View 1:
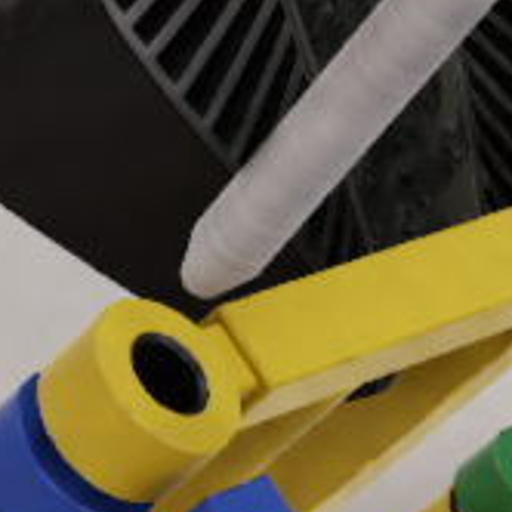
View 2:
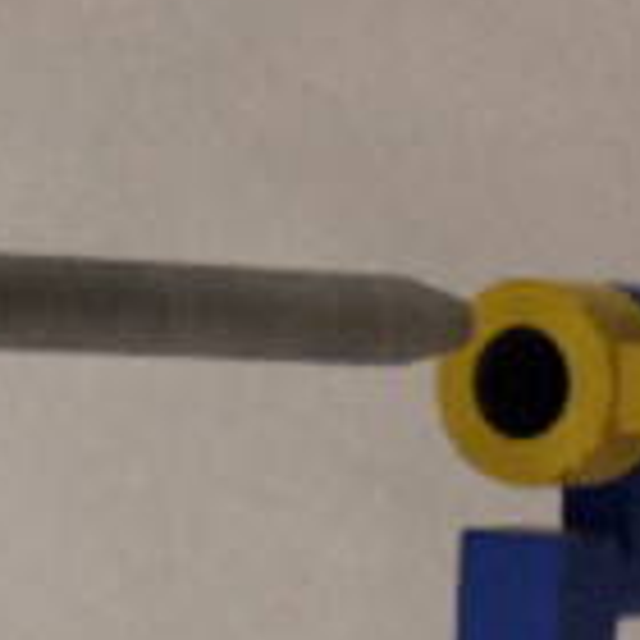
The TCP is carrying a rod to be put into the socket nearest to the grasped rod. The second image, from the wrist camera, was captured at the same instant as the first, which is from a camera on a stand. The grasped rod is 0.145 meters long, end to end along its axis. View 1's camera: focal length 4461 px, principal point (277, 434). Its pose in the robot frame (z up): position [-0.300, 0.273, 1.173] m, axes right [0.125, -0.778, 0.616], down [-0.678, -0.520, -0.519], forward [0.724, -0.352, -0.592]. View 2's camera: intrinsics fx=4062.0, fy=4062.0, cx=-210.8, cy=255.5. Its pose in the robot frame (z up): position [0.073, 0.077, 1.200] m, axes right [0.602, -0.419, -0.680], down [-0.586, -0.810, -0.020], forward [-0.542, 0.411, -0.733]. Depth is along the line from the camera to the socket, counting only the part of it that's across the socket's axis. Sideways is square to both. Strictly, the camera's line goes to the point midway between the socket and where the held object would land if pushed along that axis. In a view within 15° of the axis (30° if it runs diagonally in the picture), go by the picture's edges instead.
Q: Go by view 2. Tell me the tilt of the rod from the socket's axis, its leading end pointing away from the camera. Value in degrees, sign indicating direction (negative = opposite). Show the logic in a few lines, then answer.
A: Leading end at (457, 323)
30 mm back along its center line: (82, 305)
If it were straight, that would be at (178, 319)
The difference has a component of 107.4 px farther from the camera
At about 12.96 px/mm, that's 107.4 / 12.96 = 8.3 mm
Its tail end leans asin(8.3 / 30) = 16° that way, so its leading end points closer to the camera
Answer: -16
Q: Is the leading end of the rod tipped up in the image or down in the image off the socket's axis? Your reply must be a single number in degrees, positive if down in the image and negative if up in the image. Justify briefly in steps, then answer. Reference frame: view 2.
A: Leading end at (457, 323)
30 mm back along its center line: (82, 305)
If it were straight, that would be at (178, 319)
The difference has a component of 14.7 px up in the image
At about 16.4 px/mm, that's 14.7 / 16.4 = 0.9 mm
Its tail end leans asin(0.9 / 30) = 2° that way, so its leading end points down in the image
Answer: 2
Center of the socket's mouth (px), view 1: (170, 373)
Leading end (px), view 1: (201, 278)
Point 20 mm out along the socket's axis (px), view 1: (333, 230)
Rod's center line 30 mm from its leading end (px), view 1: (375, 74)
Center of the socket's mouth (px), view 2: (520, 382)
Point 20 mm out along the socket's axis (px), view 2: (347, 383)
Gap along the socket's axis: 7.6 mm
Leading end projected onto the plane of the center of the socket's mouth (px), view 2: (520, 324)
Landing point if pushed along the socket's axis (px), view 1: (141, 332)
